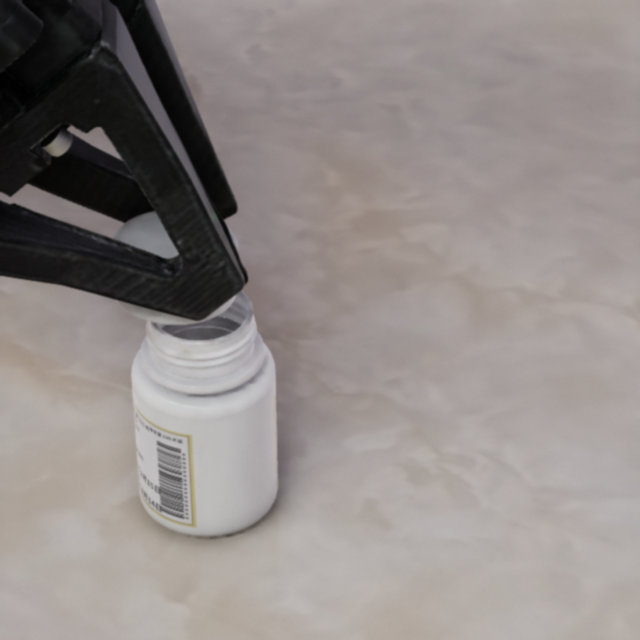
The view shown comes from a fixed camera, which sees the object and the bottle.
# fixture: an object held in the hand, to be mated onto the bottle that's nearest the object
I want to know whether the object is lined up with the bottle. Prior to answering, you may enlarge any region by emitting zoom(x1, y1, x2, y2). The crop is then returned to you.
zoom(70, 190, 310, 430)
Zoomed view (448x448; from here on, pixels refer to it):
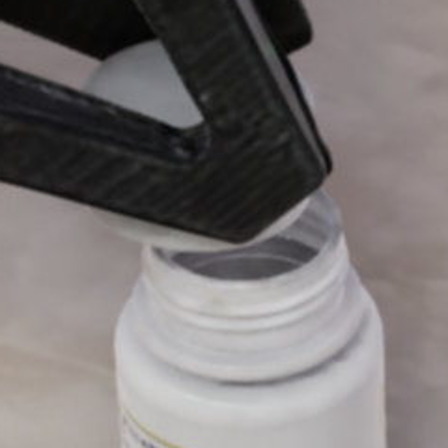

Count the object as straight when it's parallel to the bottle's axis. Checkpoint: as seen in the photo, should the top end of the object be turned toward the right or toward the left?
left

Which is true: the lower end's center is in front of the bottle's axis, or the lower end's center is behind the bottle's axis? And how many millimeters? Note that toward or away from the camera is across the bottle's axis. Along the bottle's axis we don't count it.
in front, 1.2 mm

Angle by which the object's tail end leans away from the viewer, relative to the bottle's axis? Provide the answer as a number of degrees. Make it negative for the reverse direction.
2

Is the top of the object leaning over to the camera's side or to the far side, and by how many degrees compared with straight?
To the far side, 2 degrees.
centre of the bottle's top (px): (243,224)
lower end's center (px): (194,184)
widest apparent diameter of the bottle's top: 194 px
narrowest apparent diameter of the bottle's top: 119 px
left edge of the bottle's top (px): (144,229)
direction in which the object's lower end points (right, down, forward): [-0.07, 0.81, 0.58]
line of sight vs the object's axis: 55°
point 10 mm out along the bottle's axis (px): (240,160)
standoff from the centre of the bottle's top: 7.6 mm
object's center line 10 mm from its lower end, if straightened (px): (190,119)
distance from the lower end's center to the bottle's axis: 6.0 mm
